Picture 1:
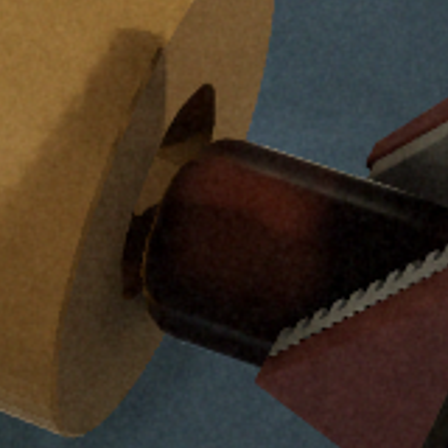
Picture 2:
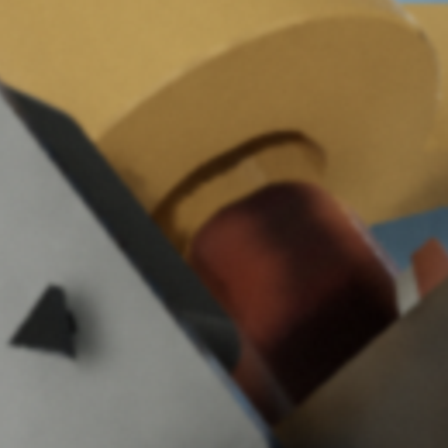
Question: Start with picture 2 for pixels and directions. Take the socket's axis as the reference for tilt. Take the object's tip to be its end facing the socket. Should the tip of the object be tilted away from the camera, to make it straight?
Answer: No

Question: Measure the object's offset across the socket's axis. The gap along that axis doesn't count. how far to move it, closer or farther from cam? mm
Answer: closer, 5.4 mm
